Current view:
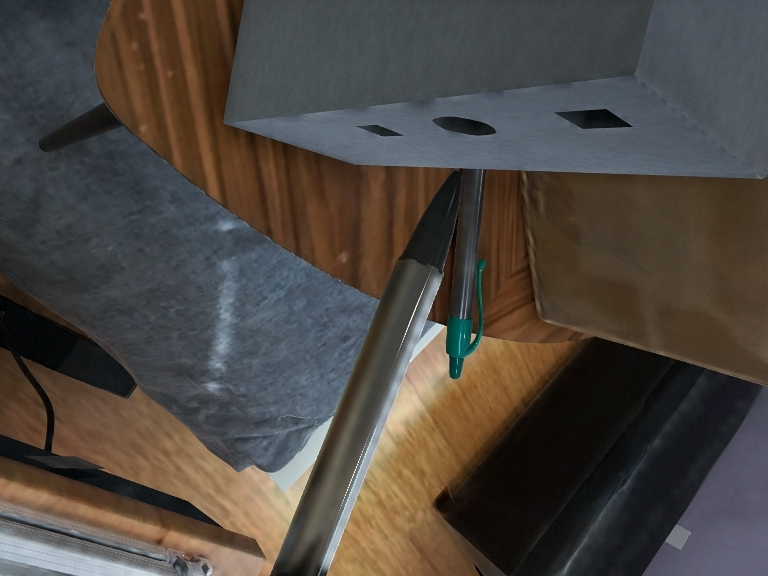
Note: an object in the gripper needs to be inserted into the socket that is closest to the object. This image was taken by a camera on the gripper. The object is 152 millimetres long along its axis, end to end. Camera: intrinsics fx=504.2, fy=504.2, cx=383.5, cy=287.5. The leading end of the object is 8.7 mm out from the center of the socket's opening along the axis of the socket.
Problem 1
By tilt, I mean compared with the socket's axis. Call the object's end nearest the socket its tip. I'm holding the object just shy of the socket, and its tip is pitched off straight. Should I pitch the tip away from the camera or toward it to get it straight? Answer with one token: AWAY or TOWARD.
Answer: TOWARD
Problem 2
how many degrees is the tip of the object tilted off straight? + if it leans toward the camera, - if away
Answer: -12.2°
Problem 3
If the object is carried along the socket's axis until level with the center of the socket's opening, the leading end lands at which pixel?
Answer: (468, 124)
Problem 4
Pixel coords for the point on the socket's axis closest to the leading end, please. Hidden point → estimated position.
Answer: (453, 173)
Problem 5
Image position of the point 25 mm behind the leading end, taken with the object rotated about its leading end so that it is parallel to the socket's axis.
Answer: (428, 304)
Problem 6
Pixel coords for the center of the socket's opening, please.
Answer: (464, 126)
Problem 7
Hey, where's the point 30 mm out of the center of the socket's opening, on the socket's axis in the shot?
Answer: (429, 284)
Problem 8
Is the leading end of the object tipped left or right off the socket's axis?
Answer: Right
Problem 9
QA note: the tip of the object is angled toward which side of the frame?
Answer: Right
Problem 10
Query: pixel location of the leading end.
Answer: (457, 172)
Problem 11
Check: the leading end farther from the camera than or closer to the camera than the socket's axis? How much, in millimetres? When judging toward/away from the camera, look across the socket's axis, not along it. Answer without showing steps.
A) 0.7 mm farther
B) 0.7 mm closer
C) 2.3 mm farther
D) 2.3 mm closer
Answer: D
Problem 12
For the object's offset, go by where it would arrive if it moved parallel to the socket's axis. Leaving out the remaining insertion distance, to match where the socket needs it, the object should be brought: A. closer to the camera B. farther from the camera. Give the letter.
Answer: B
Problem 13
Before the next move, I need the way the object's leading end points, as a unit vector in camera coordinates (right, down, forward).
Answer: [0.37, -0.92, 0.10]
